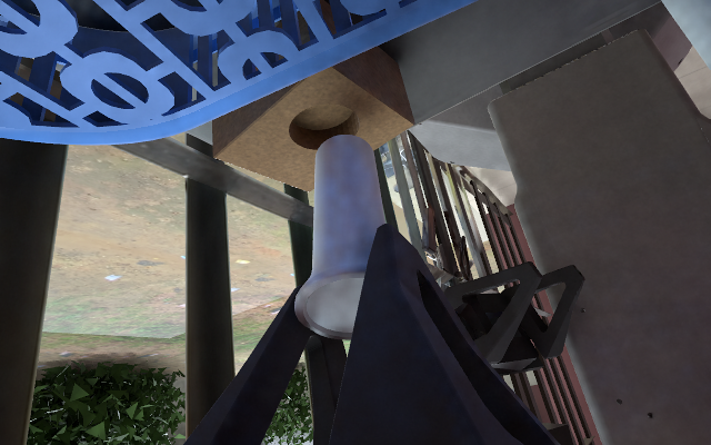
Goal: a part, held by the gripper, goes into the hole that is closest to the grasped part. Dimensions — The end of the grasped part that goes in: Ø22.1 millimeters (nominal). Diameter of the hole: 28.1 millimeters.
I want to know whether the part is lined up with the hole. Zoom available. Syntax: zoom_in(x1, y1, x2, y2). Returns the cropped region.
zoom_in(110, 30, 500, 420)
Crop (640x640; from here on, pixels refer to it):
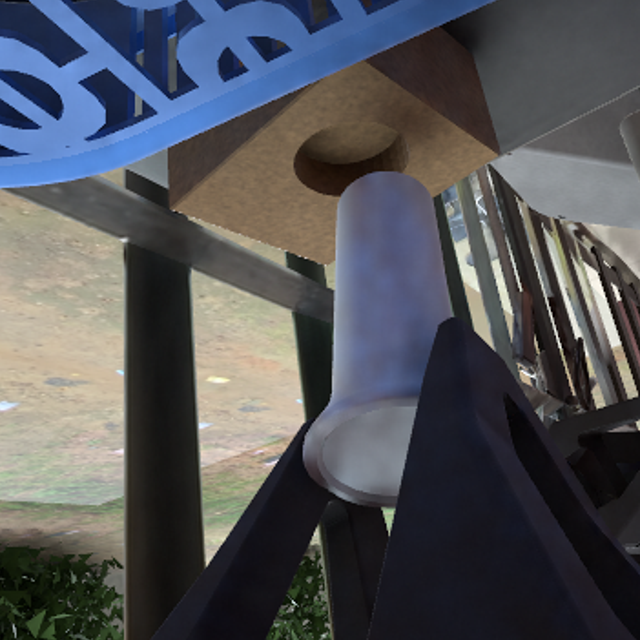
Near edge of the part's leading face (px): [380, 169]
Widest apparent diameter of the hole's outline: 117 px
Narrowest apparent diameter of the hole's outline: 74 px
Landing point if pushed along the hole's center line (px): [374, 151]
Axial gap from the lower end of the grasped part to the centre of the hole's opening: 17.2 mm
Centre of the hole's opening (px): [352, 161]
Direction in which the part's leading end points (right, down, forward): [-0.06, -0.70, 0.71]
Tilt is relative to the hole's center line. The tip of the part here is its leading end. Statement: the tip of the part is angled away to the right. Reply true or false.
true
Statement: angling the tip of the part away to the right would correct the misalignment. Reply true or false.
false
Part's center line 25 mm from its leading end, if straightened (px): [404, 309]
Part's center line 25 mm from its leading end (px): [390, 285]
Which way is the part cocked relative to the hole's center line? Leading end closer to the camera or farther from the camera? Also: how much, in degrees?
21° farther
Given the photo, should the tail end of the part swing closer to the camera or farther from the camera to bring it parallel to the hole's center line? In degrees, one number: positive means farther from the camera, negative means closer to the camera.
21
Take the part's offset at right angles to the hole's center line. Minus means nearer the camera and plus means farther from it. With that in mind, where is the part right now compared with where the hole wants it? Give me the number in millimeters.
-2.4 mm
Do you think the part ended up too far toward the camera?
Yes
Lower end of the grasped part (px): [385, 211]
